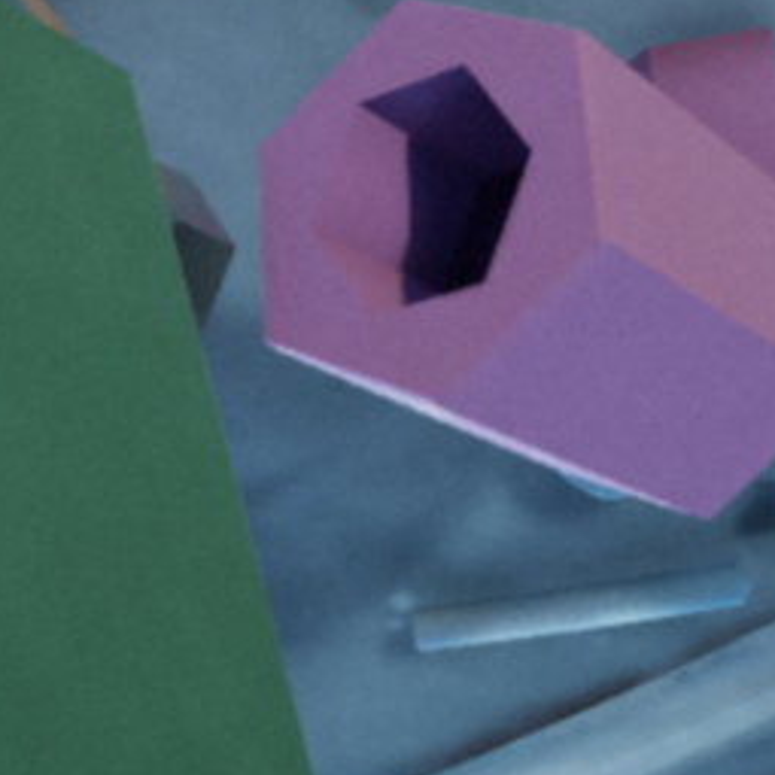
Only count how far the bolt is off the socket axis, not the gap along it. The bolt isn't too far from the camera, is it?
No, it isn't.

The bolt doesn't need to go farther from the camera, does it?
Yes, it does.

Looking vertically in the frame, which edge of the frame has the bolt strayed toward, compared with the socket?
The bottom edge

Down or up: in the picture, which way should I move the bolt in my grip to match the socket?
up
